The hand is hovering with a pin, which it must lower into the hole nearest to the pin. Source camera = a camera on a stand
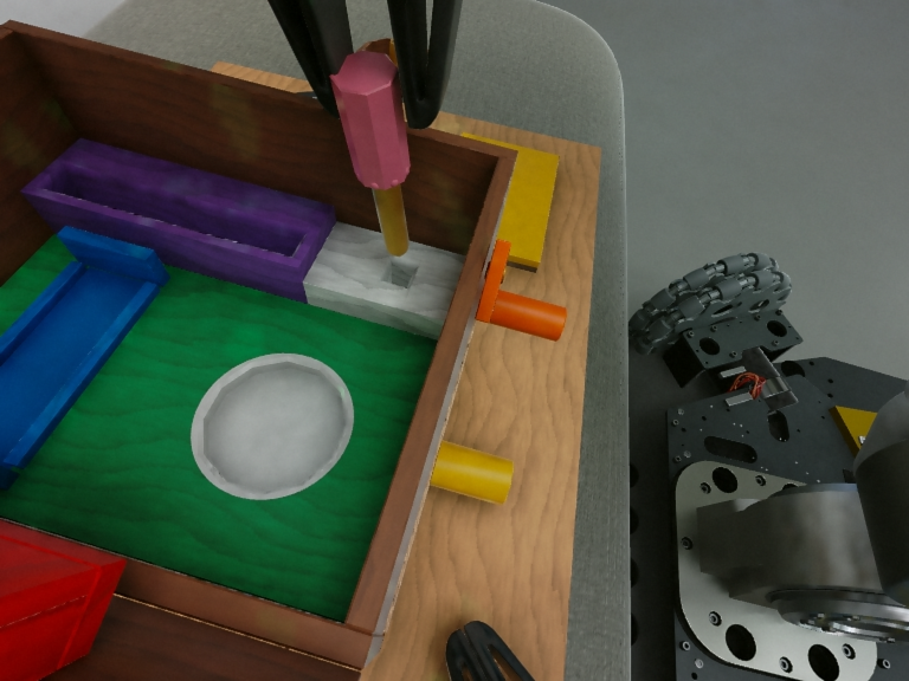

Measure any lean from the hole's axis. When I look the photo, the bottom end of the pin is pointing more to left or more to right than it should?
right
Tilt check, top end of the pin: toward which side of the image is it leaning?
Left
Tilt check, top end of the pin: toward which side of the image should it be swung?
Right
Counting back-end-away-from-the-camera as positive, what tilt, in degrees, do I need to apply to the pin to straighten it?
5 degrees
